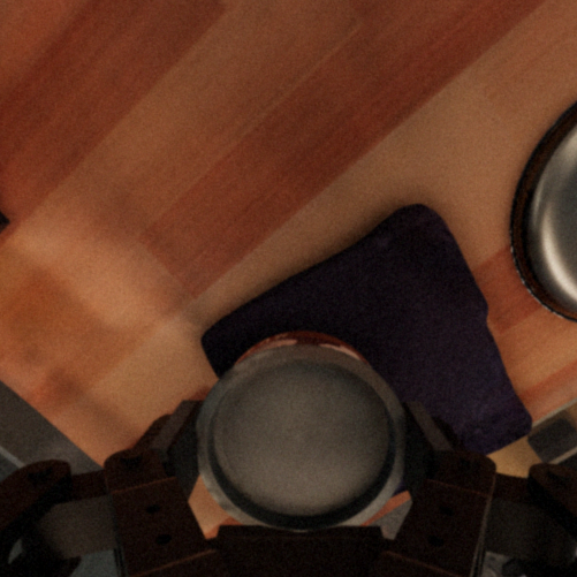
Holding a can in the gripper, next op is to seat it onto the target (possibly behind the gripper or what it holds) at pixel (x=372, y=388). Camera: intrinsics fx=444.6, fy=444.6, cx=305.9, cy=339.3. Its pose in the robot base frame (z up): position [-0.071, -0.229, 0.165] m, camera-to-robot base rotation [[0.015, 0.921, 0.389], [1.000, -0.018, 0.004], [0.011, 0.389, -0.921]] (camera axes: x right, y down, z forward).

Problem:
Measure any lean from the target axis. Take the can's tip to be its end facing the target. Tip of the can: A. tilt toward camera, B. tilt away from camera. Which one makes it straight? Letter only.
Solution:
A
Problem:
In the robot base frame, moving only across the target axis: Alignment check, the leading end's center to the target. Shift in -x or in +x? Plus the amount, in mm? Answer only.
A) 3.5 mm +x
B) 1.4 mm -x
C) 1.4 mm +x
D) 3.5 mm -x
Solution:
D
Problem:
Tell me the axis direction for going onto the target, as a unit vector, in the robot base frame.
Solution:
[0.00, 0.00, -1.00]
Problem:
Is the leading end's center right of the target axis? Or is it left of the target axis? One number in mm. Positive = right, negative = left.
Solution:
-28.1
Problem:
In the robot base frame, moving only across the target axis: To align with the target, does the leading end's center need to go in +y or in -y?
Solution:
+y
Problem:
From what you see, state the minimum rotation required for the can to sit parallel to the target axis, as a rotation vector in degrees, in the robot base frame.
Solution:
[-1, 8, 0]
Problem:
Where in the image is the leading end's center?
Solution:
(302, 409)
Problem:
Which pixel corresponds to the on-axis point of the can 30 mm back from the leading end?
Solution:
(300, 447)
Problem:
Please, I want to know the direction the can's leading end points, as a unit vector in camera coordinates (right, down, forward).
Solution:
[0.00, -0.25, 0.97]
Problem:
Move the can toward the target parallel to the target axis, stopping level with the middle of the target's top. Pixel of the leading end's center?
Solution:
(302, 397)
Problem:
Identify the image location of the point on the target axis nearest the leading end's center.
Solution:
(376, 399)
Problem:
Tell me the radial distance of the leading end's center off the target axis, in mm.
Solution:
28.1 mm
